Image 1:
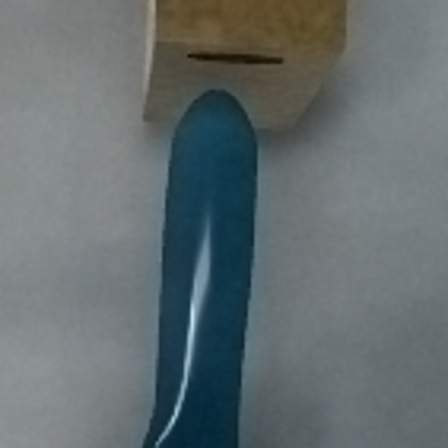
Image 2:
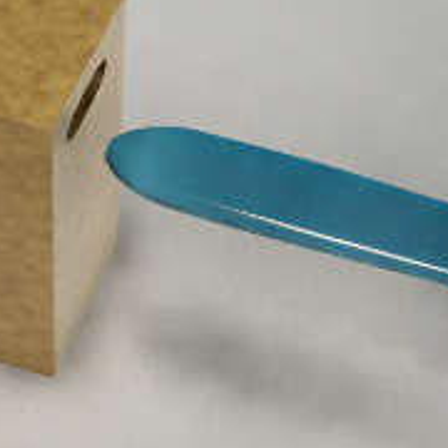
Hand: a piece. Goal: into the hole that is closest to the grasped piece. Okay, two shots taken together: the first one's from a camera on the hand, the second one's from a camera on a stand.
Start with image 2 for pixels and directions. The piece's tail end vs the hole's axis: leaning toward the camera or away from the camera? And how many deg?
toward, 1 deg

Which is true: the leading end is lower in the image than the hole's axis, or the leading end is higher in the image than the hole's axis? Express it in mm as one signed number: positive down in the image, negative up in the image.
5

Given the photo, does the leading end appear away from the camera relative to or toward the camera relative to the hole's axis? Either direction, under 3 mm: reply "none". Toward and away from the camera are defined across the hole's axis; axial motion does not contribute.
none

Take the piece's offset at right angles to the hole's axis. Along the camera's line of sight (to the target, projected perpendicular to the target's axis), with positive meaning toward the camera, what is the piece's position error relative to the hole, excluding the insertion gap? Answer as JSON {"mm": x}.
{"mm": -2}
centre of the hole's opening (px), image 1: (236, 58)
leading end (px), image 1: (217, 91)
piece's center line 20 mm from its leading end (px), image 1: (209, 228)
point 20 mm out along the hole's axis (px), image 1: (229, 199)
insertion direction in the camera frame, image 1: [0.05, -1.00, 0.04]
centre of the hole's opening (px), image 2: (87, 99)
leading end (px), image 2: (109, 148)
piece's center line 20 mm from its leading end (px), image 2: (268, 191)
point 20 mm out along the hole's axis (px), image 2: (248, 144)
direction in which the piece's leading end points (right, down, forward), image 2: [-0.96, -0.27, 0.04]
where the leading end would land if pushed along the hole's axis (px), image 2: (81, 140)
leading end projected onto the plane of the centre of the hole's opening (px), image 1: (218, 67)
